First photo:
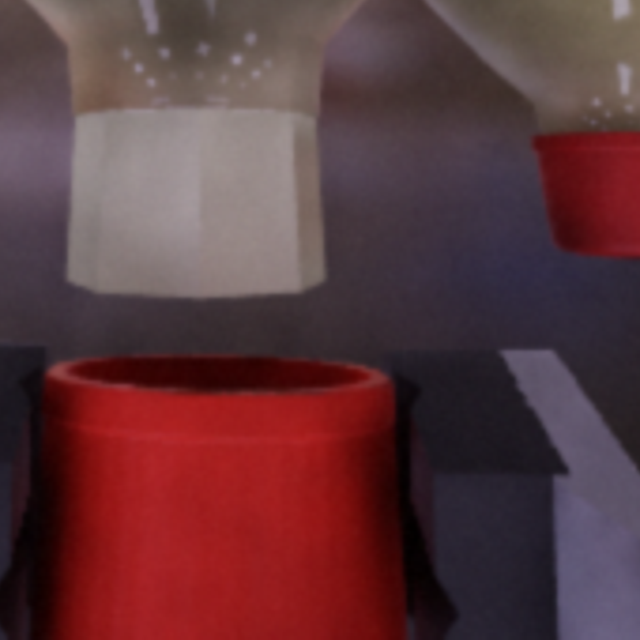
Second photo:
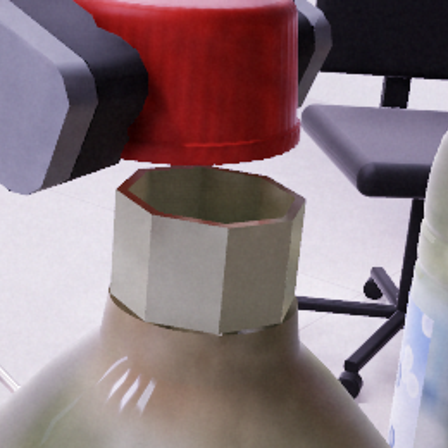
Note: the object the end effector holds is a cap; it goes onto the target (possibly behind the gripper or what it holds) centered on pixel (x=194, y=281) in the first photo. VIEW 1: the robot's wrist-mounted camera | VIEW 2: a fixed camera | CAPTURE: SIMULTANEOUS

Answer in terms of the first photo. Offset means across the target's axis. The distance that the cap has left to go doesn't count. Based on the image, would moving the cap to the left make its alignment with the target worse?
No
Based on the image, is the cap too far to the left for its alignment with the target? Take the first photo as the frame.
No
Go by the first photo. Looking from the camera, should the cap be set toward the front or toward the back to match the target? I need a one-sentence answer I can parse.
It should be set toward the back.
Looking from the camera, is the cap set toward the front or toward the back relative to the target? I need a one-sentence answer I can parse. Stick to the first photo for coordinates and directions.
It is set toward the front.
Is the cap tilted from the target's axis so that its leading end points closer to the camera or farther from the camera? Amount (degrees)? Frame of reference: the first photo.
Farther, 5°
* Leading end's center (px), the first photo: [217, 370]
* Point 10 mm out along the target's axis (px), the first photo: [195, 407]
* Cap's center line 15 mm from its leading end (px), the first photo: [218, 606]
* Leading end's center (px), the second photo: [185, 135]
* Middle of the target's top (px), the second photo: [212, 193]
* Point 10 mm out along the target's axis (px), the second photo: [218, 121]
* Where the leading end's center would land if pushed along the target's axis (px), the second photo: [182, 178]
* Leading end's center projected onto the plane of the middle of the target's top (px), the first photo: [216, 289]
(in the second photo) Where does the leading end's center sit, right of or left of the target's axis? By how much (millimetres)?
Left, 4 mm
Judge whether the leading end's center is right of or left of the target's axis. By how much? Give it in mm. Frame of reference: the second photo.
Left, 4 mm
